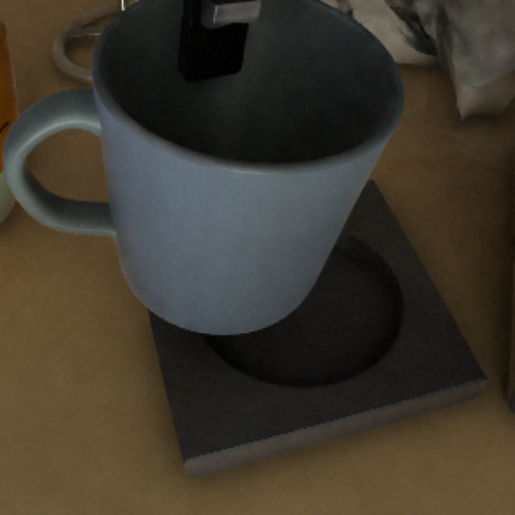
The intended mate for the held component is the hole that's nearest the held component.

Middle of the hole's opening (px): (299, 296)
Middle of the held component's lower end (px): (219, 246)
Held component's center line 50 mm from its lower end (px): (235, 153)
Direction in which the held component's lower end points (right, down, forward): [-0.28, 0.47, 0.84]
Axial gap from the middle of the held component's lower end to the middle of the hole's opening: 0.0205 m
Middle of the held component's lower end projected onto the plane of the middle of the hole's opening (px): (221, 281)
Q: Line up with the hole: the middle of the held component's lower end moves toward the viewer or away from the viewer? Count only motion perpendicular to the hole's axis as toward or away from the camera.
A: Toward
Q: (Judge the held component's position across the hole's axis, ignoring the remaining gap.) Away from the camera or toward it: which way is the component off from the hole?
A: away
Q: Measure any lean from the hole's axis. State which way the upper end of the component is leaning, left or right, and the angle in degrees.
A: Right, 8.0 degrees
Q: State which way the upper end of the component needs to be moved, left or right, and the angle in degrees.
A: Left, 8.0 degrees
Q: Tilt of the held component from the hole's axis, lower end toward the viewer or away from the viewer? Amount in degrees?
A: Away, 6.7 deg
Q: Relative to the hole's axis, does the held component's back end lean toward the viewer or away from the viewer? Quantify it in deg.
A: Toward, 6.7 deg
